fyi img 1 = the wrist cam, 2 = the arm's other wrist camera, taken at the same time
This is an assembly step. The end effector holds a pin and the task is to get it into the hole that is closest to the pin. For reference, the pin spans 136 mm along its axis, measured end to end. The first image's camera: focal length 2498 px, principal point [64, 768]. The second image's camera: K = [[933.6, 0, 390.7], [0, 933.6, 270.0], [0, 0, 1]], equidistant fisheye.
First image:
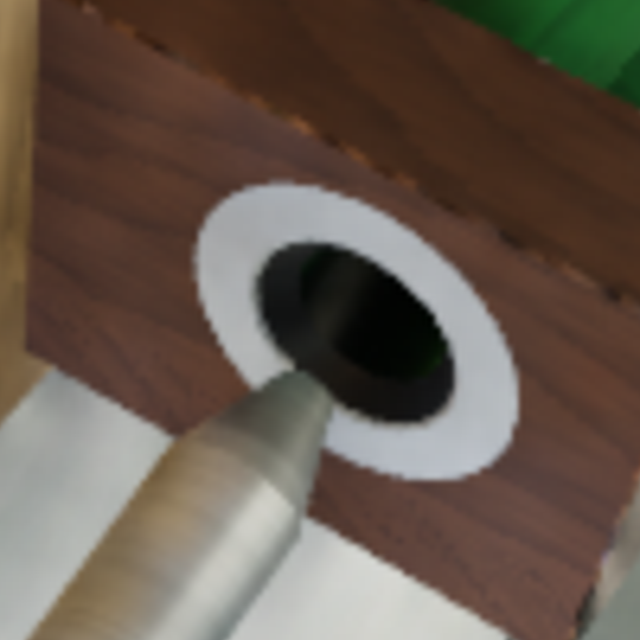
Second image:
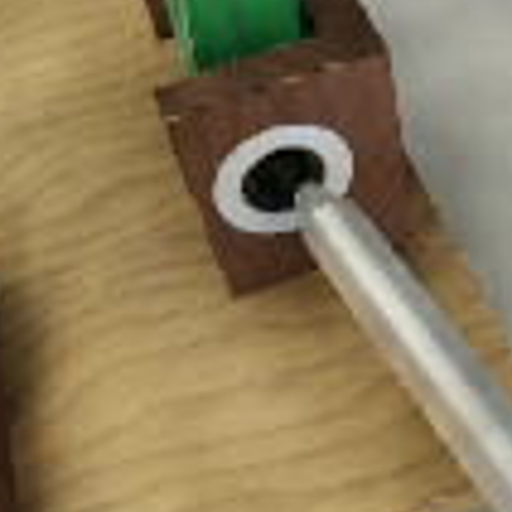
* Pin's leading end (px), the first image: [308, 388]
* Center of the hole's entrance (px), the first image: [354, 335]
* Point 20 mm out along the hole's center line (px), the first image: [152, 577]
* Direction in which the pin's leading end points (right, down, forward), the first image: [0.56, -0.79, 0.24]
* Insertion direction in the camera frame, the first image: [0.58, -0.71, 0.40]
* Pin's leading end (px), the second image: [306, 191]
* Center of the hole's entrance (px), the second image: [283, 180]
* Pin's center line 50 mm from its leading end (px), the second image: [499, 450]
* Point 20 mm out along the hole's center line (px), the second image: [324, 280]
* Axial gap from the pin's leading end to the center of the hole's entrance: 2.9 mm
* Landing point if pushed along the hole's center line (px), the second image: [301, 178]
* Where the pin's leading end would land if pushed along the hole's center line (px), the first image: [336, 355]
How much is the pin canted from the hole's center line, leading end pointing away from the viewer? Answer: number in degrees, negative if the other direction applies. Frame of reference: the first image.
-9.2
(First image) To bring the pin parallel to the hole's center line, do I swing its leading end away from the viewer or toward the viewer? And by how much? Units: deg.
Away, 9.2°
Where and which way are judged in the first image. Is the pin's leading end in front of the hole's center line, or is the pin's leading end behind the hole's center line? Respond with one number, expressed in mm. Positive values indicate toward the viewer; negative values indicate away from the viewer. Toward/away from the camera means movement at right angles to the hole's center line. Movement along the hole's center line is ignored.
-2.7
